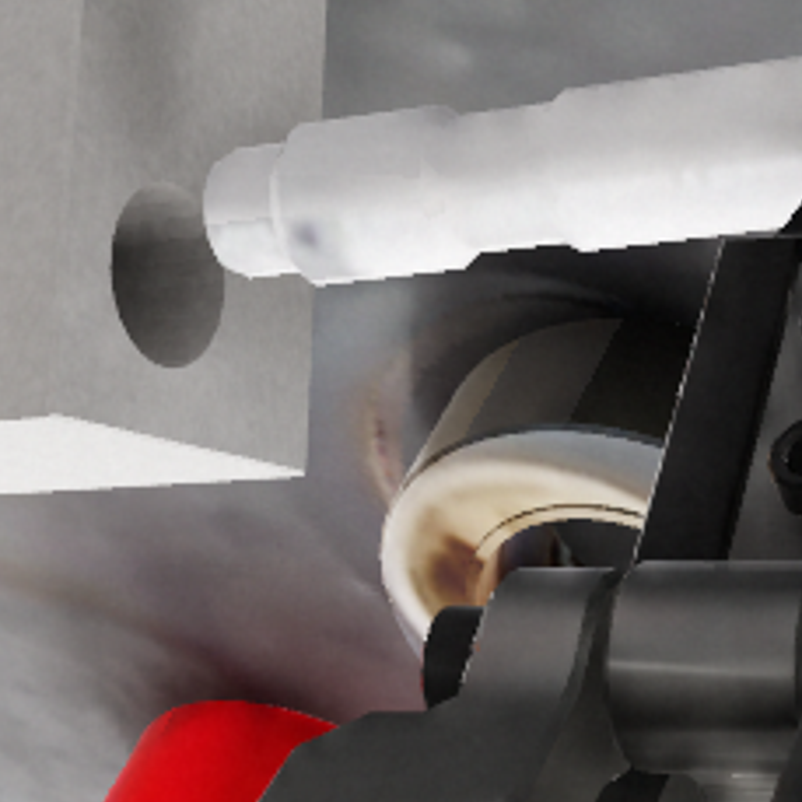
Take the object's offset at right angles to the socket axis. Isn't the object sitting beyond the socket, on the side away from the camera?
No

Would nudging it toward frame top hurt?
Yes

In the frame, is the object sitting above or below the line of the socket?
Above

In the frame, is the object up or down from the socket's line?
It's up from the line in the frame.

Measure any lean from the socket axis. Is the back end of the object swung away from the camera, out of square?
Yes
